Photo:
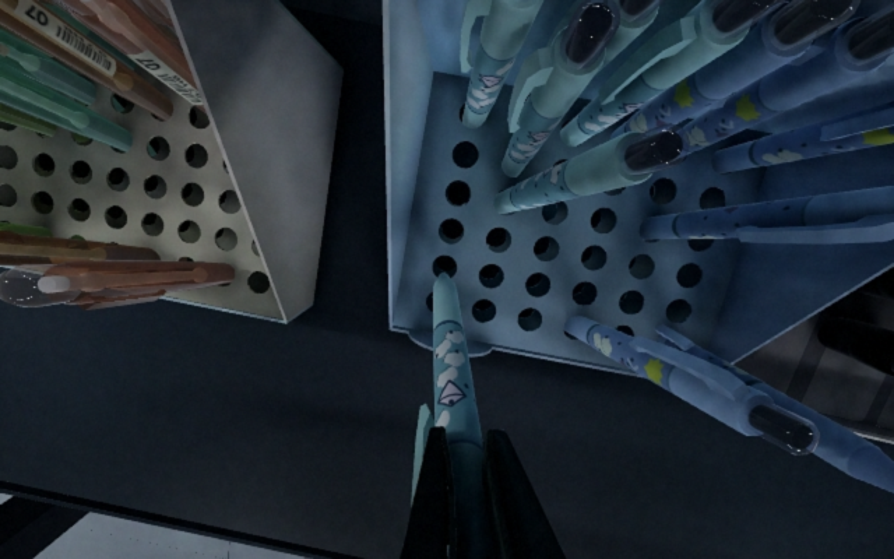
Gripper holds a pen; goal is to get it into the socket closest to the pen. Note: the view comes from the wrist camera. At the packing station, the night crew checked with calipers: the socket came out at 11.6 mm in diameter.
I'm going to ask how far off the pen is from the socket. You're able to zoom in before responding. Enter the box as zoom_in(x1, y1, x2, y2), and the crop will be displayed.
zoom_in(370, 210, 510, 350)
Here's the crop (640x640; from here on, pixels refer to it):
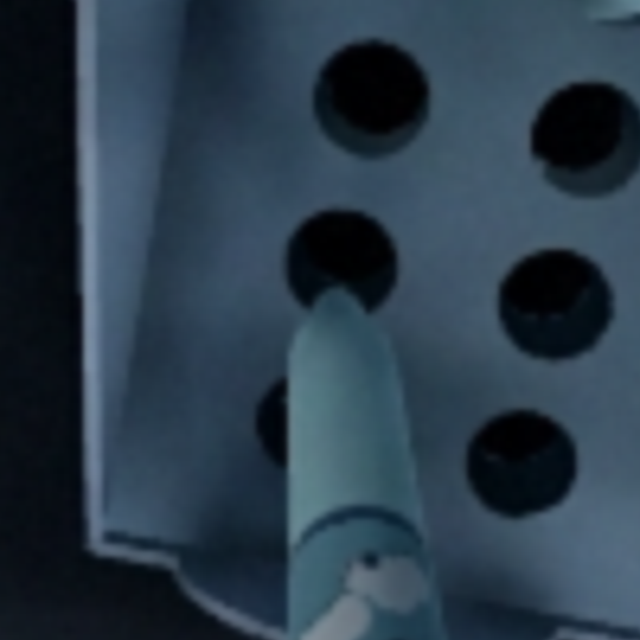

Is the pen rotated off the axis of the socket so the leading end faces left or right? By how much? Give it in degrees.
6° left

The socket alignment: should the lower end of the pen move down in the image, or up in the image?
Up

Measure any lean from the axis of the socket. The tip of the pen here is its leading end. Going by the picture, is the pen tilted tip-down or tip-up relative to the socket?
tip-up

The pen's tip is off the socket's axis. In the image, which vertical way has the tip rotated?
Up
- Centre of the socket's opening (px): (341, 265)
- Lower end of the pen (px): (335, 295)
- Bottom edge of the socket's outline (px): (341, 322)
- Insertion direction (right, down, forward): [0.06, -0.19, 0.98]
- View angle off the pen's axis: 24°
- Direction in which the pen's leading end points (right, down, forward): [-0.04, -0.42, 0.91]
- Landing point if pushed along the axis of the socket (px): (338, 286)
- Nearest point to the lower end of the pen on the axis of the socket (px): (337, 273)
